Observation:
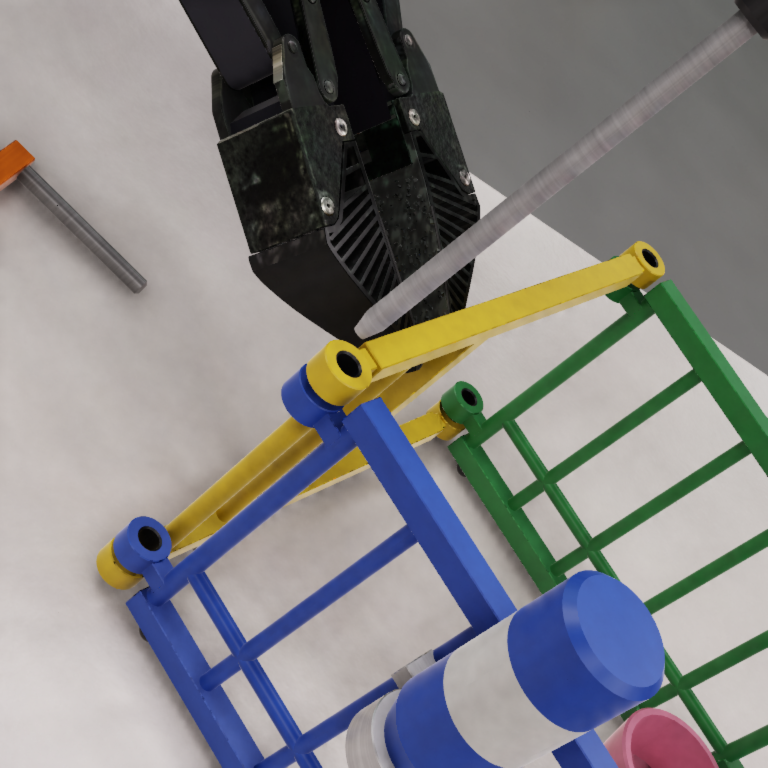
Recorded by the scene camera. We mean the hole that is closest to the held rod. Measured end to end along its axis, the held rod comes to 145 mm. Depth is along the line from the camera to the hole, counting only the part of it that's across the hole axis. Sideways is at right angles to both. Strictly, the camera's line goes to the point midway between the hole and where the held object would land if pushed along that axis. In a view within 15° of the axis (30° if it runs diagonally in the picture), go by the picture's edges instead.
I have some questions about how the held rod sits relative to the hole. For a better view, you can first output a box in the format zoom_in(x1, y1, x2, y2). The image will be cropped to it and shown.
zoom_in(280, 230, 460, 410)
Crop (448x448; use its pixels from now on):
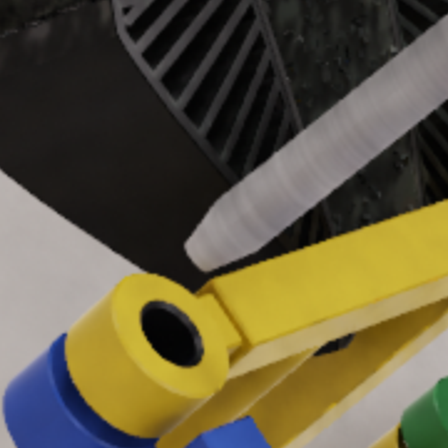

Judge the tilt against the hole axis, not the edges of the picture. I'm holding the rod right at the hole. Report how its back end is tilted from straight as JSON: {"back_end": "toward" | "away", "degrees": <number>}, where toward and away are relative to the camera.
{"back_end": "away", "degrees": 16}

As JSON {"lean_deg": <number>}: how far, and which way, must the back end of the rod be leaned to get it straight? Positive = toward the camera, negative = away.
{"lean_deg": 16}
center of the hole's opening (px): (172, 333)
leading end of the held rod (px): (197, 257)
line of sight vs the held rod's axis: 70 degrees
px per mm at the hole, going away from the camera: 6.3
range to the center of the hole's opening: 34.2 cm
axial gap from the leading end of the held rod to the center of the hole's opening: 7.6 mm
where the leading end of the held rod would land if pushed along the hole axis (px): (149, 300)
